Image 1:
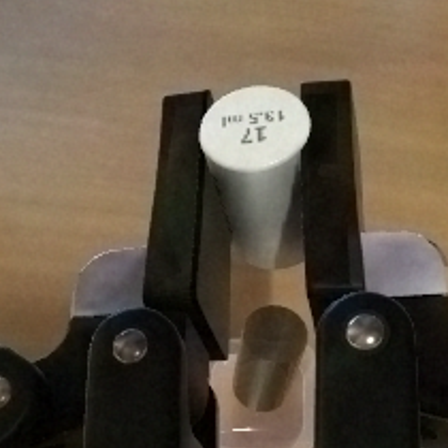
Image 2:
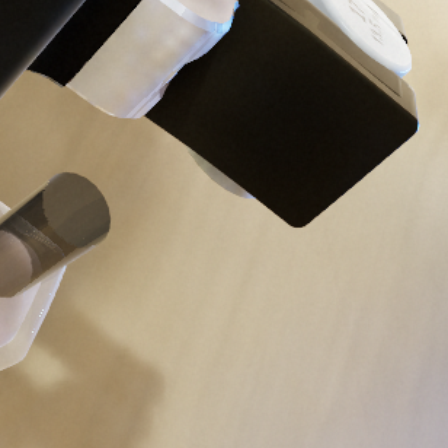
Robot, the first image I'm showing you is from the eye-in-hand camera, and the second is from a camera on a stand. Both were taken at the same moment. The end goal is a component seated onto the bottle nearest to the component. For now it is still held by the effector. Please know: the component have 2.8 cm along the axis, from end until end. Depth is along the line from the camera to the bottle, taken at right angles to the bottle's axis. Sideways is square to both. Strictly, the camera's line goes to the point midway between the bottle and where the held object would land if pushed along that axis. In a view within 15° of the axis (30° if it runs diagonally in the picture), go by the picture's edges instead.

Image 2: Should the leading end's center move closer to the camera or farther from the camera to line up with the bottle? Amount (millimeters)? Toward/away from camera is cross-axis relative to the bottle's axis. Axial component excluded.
closer, 5 mm

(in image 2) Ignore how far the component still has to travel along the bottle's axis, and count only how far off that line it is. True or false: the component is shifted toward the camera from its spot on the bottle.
False

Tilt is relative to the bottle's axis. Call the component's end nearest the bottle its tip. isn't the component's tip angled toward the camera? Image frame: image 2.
yes

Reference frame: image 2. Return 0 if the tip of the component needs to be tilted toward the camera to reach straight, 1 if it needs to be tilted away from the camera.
1

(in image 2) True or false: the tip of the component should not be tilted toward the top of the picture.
False

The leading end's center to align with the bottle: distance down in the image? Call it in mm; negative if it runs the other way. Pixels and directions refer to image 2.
-5

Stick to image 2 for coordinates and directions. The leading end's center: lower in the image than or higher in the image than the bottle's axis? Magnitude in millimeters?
lower, 5 mm
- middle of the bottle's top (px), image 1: (275, 333)
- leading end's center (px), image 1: (277, 227)
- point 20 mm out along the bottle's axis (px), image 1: (289, 281)
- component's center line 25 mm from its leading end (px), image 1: (256, 135)
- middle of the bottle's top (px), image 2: (77, 209)
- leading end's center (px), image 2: (221, 150)
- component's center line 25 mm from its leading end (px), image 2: (353, 32)
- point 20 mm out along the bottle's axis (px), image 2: (152, 156)
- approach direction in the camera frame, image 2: [-0.53, 0.40, 0.74]
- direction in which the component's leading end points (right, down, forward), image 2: [-0.58, 0.58, 0.57]
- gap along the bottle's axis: 27 mm
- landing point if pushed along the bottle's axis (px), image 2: (114, 220)
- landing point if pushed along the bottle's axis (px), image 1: (261, 304)

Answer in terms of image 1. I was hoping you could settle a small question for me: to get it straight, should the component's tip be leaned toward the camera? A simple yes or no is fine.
Yes

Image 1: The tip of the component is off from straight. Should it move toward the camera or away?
toward
